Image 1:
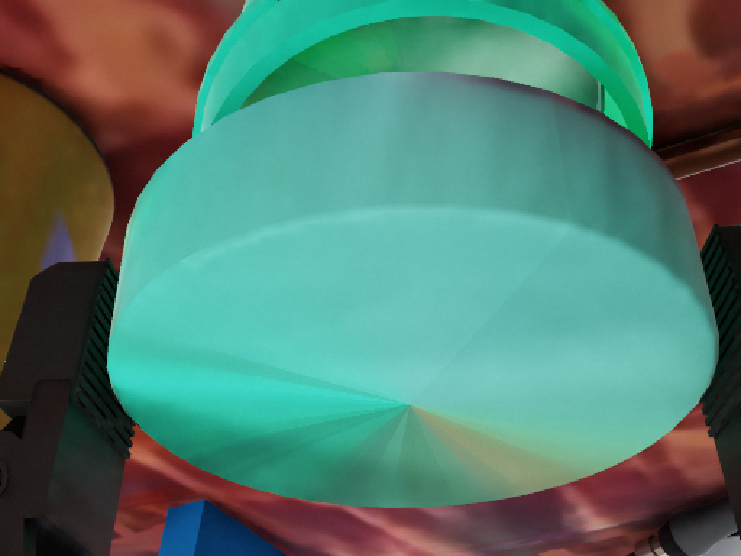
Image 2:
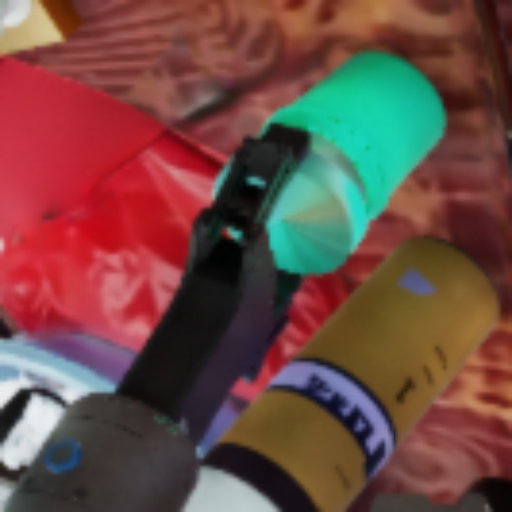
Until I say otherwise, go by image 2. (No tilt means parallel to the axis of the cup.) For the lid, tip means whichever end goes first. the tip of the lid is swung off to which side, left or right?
left
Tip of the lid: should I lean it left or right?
Right.
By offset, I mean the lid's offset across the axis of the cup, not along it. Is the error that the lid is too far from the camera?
Yes
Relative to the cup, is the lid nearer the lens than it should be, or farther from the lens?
Farther
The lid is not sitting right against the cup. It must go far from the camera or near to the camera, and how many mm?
Near to the camera, by 2.1 mm.
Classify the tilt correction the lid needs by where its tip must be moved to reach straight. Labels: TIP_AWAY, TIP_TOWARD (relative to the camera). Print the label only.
TIP_TOWARD
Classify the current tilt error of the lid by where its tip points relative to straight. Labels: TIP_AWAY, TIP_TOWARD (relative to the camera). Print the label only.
TIP_AWAY
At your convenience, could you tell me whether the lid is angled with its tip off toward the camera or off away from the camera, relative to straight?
Away
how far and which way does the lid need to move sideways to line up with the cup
1.6 mm left
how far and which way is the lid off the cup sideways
1.6 mm right
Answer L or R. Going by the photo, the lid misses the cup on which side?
R
